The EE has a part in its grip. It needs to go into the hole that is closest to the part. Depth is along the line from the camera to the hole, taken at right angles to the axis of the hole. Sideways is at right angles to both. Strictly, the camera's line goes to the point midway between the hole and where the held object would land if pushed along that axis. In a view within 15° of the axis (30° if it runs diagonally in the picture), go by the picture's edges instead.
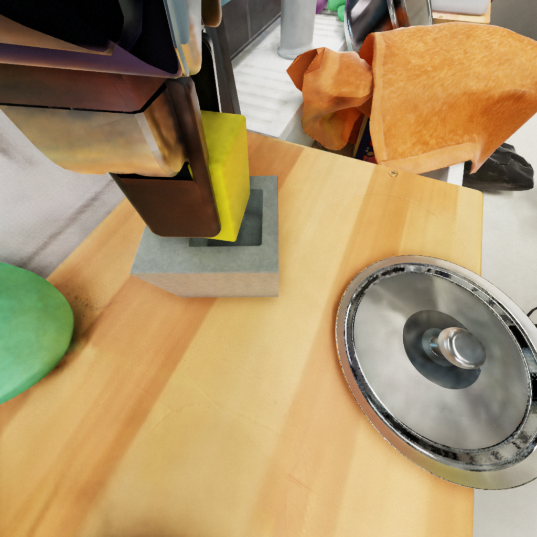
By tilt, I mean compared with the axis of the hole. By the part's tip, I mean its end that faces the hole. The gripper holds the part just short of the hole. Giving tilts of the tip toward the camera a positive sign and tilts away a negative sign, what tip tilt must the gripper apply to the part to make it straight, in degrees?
-5.0°
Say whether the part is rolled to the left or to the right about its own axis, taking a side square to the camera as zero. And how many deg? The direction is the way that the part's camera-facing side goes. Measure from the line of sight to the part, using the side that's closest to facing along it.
Left, 29.5°
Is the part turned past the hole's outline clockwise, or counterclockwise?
clockwise
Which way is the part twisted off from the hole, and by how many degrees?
Clockwise, 7.7°
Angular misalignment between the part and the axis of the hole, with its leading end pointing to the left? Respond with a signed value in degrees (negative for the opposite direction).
7.8
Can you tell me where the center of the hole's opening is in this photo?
(228, 216)
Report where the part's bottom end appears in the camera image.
(210, 211)
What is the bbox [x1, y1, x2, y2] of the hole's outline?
[187, 188, 263, 246]
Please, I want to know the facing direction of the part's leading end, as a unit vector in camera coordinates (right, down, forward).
[-0.04, 0.50, 0.86]
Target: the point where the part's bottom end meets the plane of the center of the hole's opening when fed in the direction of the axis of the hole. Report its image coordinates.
(213, 217)
